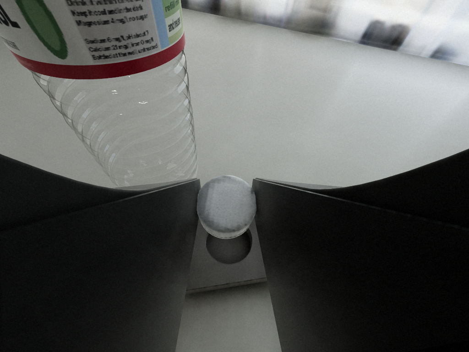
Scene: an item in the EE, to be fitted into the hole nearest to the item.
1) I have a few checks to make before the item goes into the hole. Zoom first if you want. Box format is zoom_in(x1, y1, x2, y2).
zoom_in(150, 160, 280, 290)
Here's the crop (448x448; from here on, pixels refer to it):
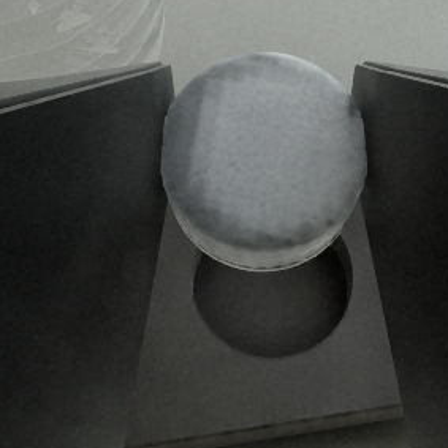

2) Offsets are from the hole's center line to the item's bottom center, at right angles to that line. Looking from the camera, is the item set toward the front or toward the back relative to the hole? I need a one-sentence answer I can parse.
It is set toward the back.

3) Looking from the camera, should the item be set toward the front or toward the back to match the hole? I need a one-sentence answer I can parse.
It should be set toward the front.

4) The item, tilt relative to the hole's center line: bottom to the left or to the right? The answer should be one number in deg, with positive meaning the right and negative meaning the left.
0.1

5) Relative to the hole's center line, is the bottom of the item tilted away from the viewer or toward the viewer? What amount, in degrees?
away, 10.7 deg

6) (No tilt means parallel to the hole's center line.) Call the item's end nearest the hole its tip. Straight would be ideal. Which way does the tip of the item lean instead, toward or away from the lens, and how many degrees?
Away from the lens, 10.7°
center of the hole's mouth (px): (272, 271)
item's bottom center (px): (263, 173)
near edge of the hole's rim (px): (265, 357)
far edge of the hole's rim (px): (278, 197)
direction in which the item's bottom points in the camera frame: [-0.05, 0.44, 0.90]
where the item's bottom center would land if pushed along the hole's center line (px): (258, 251)
